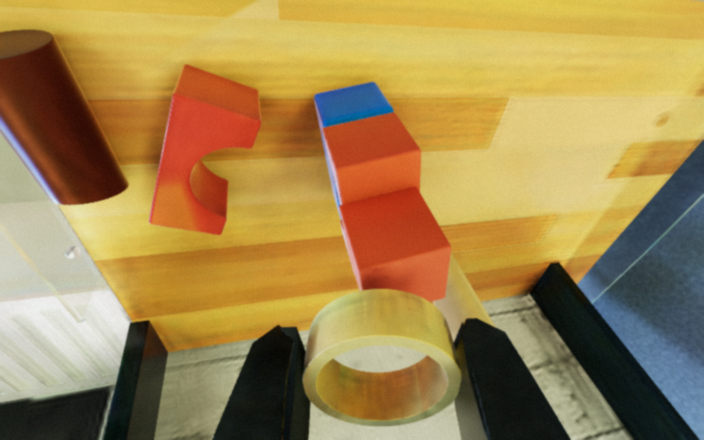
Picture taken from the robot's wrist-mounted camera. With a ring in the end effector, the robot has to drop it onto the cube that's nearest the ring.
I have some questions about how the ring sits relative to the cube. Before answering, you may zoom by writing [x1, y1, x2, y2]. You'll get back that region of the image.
[220, 100, 560, 440]
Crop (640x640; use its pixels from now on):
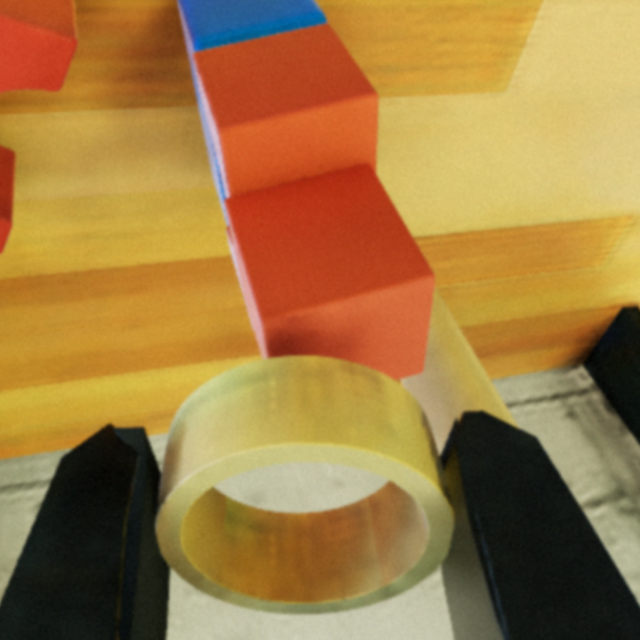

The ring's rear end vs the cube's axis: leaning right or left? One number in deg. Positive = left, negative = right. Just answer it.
+11

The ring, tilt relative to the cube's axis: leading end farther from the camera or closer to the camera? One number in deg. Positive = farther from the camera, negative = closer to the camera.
+14

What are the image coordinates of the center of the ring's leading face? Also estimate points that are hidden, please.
(298, 449)

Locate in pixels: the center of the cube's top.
(352, 351)

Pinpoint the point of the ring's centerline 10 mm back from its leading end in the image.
(302, 508)

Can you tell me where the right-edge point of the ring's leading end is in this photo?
(430, 424)

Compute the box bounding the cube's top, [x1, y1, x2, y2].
[261, 275, 439, 416]

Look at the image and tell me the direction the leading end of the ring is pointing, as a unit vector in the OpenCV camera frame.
[0.02, -0.55, 0.84]

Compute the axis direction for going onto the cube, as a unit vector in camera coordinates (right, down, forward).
[-0.23, -0.67, 0.71]

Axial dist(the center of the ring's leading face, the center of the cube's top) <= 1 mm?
no

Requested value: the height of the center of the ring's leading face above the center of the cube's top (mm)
14.4 mm

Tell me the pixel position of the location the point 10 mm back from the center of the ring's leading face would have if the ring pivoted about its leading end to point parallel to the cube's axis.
(318, 512)

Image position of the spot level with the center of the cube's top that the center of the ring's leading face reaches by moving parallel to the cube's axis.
(274, 372)
